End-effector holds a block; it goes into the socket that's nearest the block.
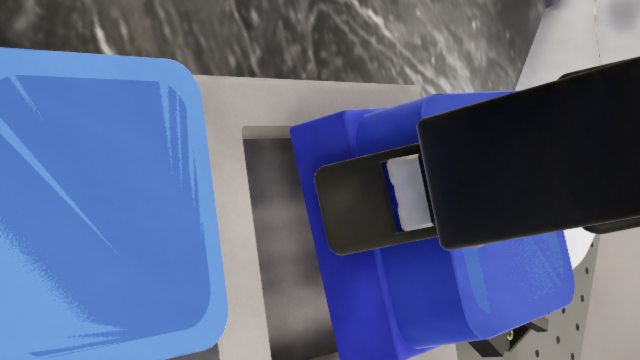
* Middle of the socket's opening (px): [335, 243]
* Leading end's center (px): [384, 232]
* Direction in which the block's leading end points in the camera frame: [-0.77, 0.21, 0.61]
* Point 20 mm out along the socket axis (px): [396, 236]
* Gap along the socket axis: 7.3 mm
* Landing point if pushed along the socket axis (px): [362, 235]

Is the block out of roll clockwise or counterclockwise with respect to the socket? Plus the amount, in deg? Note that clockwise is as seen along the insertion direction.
Counterclockwise, 2.4°

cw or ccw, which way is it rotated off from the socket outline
ccw

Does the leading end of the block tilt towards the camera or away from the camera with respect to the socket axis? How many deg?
Away, 0.6°

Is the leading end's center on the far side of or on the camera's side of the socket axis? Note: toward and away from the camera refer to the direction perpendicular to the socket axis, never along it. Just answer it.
Far side

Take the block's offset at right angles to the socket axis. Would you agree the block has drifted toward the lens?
No

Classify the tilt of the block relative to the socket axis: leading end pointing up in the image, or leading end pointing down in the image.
Down

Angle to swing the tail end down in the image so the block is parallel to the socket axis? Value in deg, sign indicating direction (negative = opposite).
4.1
